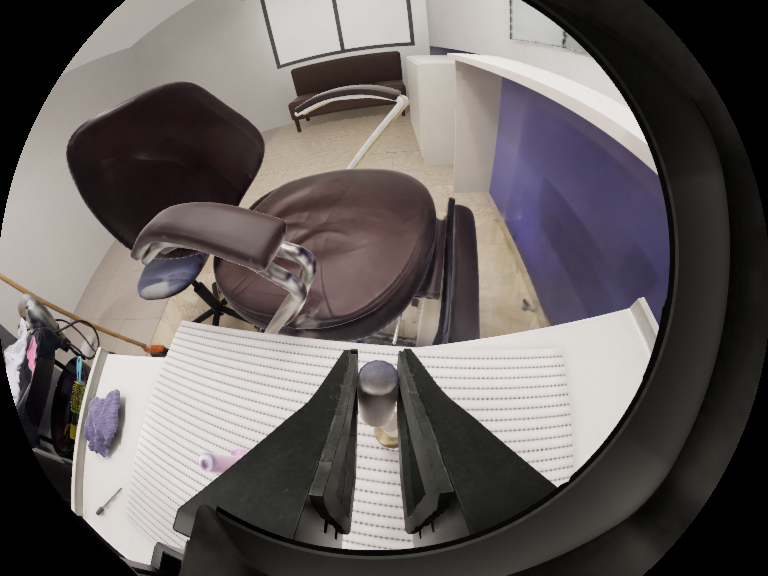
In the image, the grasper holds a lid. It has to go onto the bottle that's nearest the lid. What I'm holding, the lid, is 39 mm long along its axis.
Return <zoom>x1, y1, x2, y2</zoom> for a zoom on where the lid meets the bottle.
<zoom>340, 350, 440, 450</zoom>
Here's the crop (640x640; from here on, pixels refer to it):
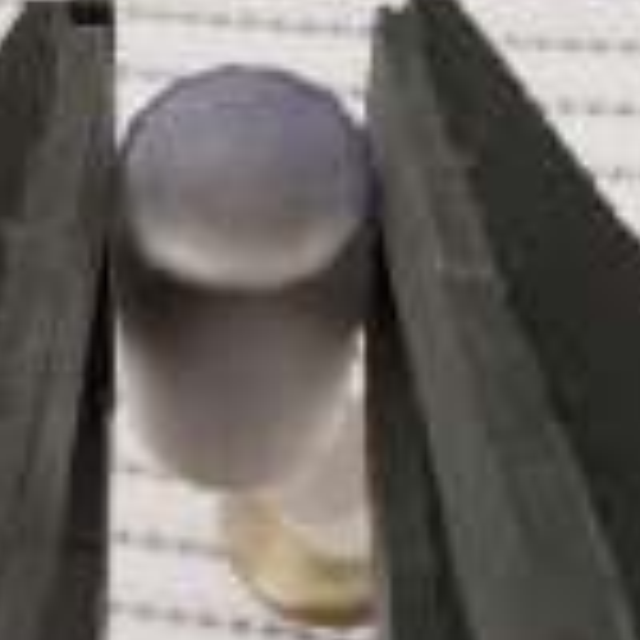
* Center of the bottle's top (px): (317, 456)
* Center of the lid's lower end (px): (236, 395)
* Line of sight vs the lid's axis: 17.8°
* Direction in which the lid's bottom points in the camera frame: [-0.03, 0.70, 0.71]

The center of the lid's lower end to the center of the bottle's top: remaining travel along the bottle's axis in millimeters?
Unclear from nearly end-on: roughly 22 to 38 mm. A side view would help.
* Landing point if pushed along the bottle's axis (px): (276, 448)
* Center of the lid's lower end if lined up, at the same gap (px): (284, 404)

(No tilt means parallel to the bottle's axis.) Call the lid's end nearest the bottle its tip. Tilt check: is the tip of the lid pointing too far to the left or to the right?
left

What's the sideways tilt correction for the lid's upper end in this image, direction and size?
Left, 8.3°

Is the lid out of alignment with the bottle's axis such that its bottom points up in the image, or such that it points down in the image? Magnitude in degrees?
Down, 7.1°

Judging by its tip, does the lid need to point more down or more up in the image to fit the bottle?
up
